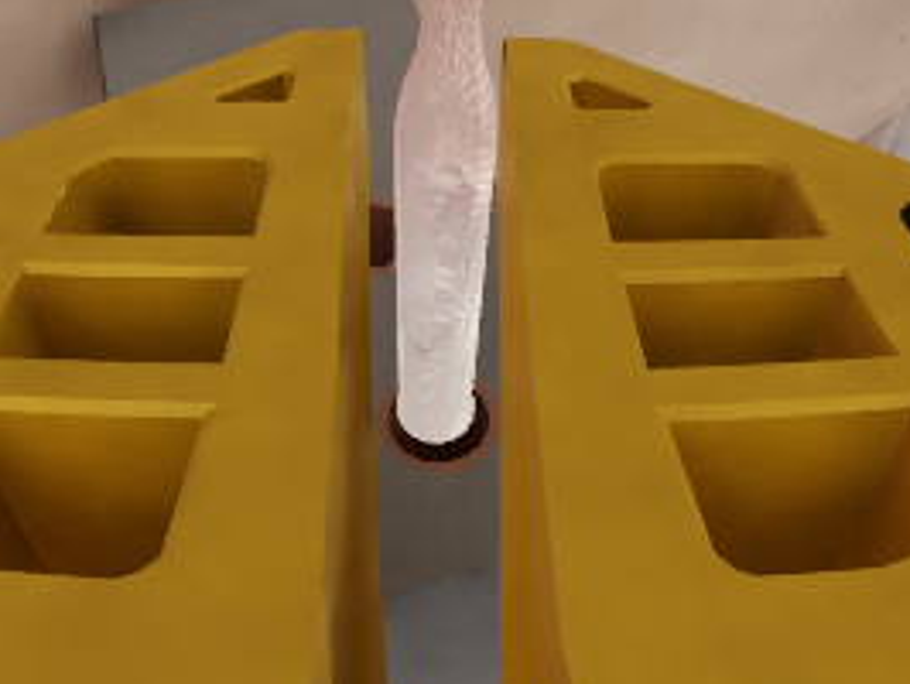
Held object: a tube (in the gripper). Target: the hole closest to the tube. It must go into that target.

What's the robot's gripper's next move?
Tilt the tube's tail end 9° to the far side, pivoting on its leading end. Move the tube 8 mm to the far side. Then guide it straight in.
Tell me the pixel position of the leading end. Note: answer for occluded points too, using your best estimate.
(435, 407)
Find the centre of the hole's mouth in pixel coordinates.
(438, 419)
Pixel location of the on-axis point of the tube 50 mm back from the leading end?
(448, 96)
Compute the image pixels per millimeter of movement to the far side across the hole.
7.8
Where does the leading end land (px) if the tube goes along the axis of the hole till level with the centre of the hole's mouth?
(437, 481)
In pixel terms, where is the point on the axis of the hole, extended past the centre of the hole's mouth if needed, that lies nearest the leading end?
(436, 342)
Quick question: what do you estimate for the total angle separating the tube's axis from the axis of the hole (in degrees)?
9°
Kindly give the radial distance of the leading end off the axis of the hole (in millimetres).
8 mm
